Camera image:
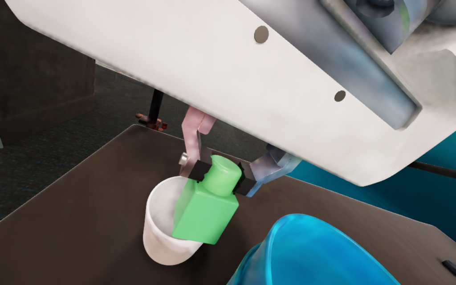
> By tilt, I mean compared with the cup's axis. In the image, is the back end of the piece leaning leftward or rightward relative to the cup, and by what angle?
Rightward, 2.3°
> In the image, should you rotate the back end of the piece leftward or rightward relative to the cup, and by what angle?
Leftward, 2.3°
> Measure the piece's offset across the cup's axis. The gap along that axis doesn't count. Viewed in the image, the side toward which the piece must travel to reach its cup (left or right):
Left
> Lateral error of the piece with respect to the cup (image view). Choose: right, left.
Right
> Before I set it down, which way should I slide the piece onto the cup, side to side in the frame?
Left
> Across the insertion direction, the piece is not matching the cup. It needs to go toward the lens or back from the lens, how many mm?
Back from the lens, 17 mm.
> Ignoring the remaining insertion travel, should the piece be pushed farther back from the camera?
Yes.
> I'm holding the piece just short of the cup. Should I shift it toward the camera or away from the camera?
I should shift it away from the camera.
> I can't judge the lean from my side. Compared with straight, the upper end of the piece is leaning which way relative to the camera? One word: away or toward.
away
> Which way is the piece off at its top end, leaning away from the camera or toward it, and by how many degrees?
Away from the camera, 16.0°
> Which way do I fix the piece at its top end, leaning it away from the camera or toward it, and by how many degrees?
Toward the camera, 16.0°
